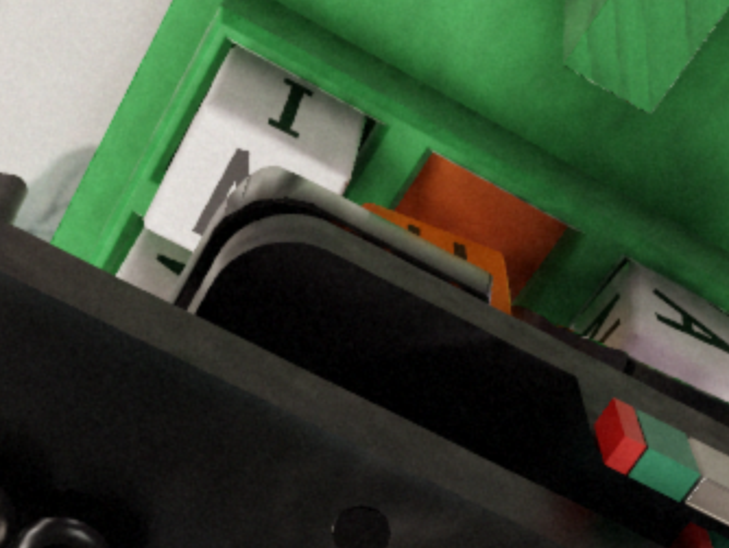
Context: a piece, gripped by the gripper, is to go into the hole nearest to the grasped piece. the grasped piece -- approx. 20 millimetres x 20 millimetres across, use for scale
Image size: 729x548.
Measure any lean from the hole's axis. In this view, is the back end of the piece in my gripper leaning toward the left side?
No

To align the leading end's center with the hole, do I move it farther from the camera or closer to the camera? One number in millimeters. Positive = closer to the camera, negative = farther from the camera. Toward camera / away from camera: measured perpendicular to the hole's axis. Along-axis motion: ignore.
1.3

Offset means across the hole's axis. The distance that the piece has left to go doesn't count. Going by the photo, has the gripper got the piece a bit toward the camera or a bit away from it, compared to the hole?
A bit away from the camera, 1.3 mm.

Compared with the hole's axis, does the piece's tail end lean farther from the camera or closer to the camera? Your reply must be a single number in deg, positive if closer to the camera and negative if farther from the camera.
6

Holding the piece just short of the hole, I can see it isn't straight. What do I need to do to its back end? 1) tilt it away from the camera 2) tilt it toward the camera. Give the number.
1

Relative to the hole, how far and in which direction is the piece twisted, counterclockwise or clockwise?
It's twisted 7° counterclockwise.
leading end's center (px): (405, 289)
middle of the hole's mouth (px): (461, 258)
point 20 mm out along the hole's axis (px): (451, 338)
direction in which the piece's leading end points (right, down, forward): [0.05, -0.44, 0.90]
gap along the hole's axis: 7.9 mm
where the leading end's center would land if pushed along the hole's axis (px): (410, 259)
